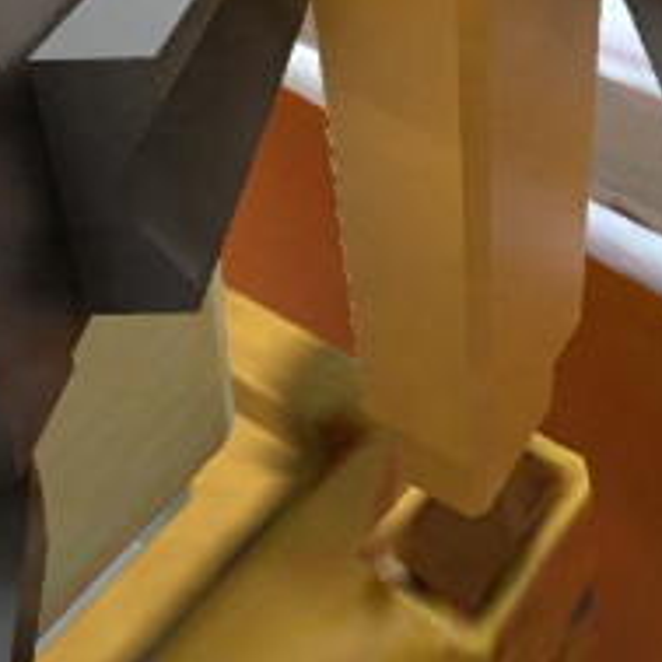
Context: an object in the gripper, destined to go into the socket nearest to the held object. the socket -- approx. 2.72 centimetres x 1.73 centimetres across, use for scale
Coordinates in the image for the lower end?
[477, 434]
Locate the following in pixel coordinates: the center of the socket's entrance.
[472, 511]
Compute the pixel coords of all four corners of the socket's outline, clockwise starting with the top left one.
[479, 427], [560, 473], [464, 609], [381, 550]
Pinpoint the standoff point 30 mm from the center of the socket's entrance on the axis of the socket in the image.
[444, 396]
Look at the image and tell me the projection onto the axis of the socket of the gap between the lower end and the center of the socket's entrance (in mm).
12.2 mm
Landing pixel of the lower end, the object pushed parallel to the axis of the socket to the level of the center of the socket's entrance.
[487, 478]
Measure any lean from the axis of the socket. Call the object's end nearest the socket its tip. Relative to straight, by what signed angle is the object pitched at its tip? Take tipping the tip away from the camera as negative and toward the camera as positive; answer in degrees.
-2°
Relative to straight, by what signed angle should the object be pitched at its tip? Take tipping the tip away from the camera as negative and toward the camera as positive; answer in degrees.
+2°
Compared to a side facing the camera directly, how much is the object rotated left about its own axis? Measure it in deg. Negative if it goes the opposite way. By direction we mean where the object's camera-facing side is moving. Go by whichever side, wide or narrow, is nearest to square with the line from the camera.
31
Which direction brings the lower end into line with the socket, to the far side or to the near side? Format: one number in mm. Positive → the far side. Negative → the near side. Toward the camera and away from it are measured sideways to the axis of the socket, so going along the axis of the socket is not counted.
-5.2
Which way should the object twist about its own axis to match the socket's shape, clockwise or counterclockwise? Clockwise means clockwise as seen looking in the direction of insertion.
clockwise
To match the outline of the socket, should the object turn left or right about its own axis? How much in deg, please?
left, 7 deg
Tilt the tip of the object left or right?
Right
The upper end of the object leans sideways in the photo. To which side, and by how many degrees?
Right, 7°
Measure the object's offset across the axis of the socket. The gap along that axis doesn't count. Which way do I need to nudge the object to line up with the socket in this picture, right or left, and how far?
Left, 3.6 mm
